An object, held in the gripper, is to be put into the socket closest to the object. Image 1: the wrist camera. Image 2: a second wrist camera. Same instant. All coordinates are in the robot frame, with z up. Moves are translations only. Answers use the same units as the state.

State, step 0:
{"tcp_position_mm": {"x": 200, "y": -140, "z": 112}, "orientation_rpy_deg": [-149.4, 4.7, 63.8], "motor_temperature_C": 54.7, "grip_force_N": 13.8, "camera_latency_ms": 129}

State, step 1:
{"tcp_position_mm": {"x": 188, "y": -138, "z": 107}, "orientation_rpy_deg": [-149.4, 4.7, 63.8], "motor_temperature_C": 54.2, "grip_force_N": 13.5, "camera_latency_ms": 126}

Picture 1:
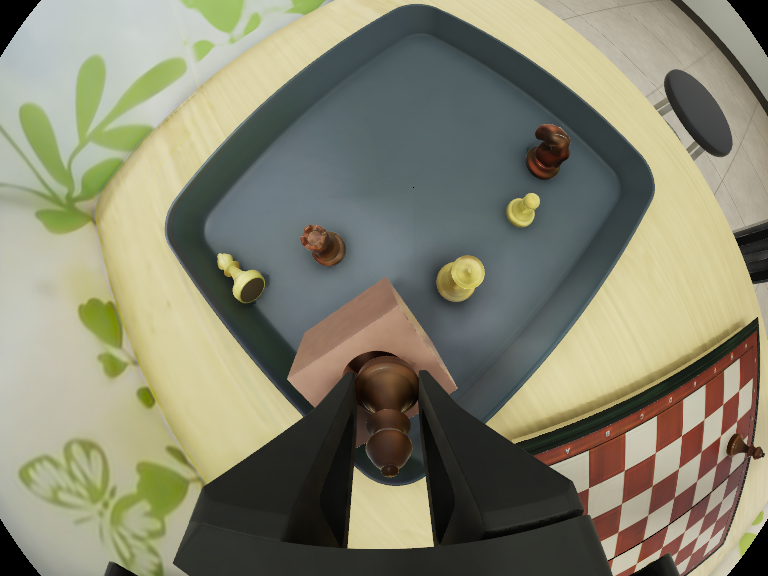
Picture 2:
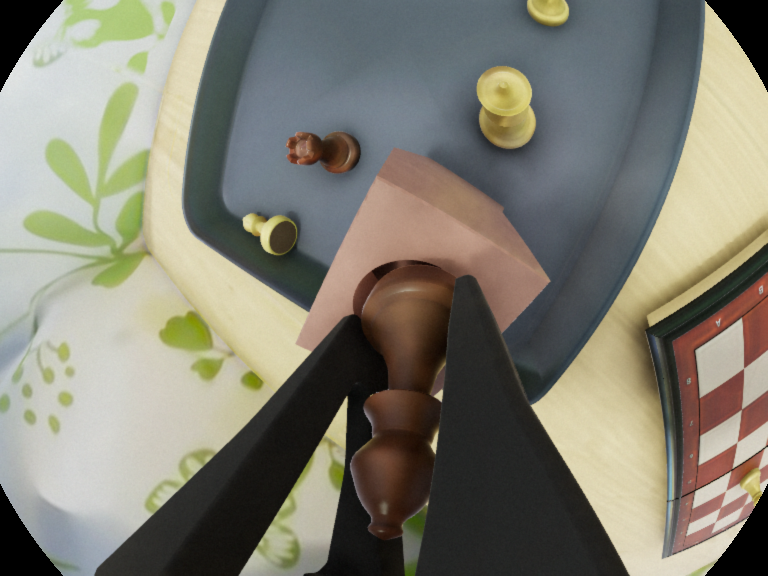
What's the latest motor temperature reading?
54.2 C
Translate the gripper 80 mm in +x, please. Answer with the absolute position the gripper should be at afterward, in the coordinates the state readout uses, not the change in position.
{"x": 268, "y": -138, "z": 107}
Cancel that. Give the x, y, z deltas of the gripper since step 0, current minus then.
{"x": -12, "y": 2, "z": -5}
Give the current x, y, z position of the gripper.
{"x": 188, "y": -138, "z": 107}
